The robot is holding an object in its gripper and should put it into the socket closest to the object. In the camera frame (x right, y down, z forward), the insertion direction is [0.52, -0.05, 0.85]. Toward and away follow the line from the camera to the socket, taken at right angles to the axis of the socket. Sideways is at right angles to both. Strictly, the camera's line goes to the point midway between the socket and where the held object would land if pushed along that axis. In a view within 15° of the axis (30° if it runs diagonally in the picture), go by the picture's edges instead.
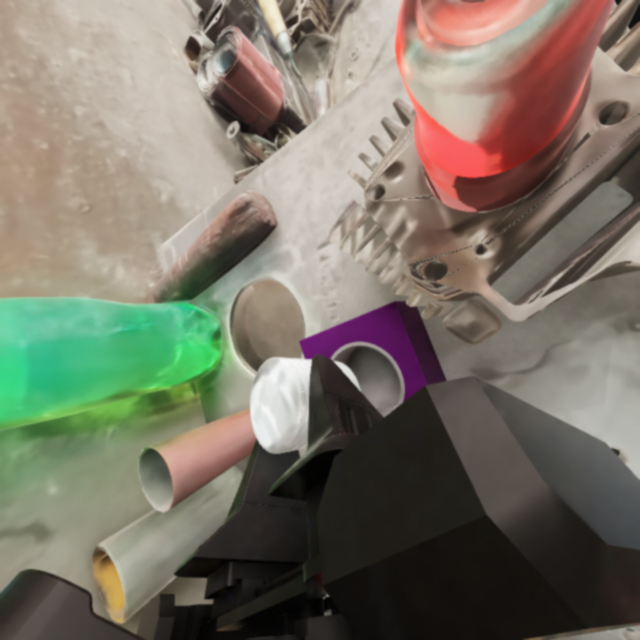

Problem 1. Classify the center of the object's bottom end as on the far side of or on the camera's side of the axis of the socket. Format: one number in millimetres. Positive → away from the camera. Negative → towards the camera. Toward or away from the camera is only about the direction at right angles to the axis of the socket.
14.4
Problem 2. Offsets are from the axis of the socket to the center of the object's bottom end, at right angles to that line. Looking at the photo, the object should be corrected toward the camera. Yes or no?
Yes
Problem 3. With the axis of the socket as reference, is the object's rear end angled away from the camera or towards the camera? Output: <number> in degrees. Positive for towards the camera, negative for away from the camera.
-8
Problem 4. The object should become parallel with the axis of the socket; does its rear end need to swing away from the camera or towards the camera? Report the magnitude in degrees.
towards, 8°
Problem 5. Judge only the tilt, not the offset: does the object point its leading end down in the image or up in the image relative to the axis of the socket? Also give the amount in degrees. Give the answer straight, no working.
down, 19°
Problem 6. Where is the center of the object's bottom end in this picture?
[333, 399]
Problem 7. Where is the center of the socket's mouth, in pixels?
[362, 383]
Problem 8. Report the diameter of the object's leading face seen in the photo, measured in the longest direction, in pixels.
80 px
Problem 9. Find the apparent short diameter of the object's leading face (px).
54 px
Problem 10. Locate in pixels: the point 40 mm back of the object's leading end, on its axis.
[274, 403]
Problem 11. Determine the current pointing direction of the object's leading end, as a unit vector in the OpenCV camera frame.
[0.74, 0.14, 0.66]
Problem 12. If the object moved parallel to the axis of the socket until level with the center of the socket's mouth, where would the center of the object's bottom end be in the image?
[343, 393]
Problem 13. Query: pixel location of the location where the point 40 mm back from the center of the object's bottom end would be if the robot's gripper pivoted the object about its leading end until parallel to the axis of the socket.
[291, 425]
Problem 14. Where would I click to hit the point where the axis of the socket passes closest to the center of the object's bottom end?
[352, 389]
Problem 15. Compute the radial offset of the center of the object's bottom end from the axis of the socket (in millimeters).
14.4 mm
